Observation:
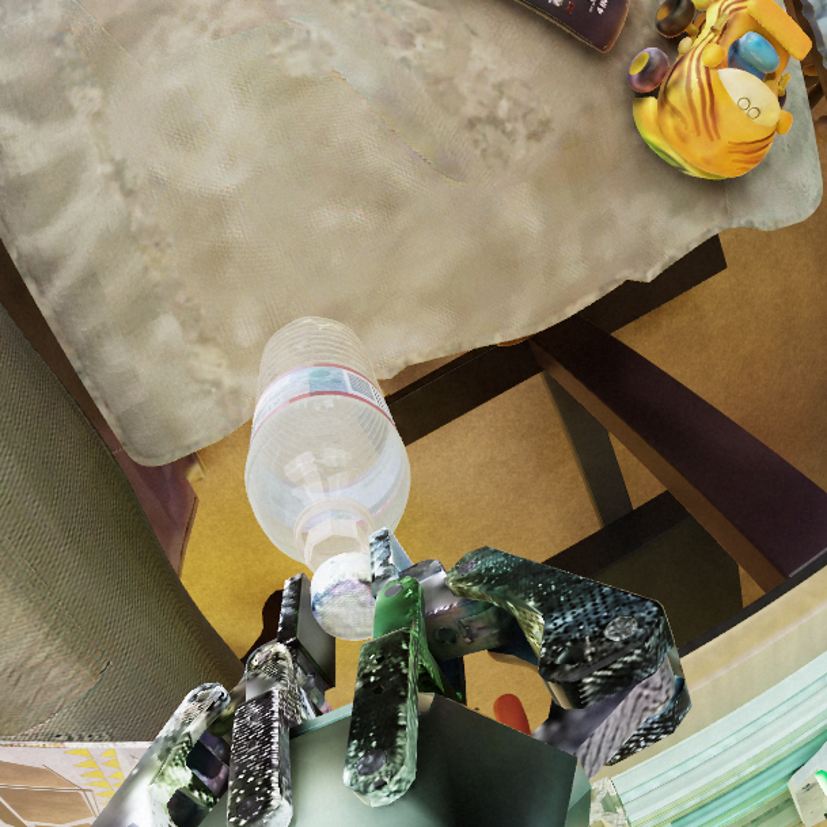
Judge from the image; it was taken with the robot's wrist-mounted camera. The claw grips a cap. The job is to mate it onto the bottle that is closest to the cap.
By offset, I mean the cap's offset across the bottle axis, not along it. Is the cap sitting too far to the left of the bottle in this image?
No
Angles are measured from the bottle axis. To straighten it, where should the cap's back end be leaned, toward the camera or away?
It should be leaned away from the camera.
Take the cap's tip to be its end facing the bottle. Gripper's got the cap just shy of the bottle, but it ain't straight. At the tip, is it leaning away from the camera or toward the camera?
Away
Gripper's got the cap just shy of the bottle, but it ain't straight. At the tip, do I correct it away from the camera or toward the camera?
Toward
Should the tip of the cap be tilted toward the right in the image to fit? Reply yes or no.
no
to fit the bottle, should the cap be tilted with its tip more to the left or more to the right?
left
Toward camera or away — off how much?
4 mm away from the camera.
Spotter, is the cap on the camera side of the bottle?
No
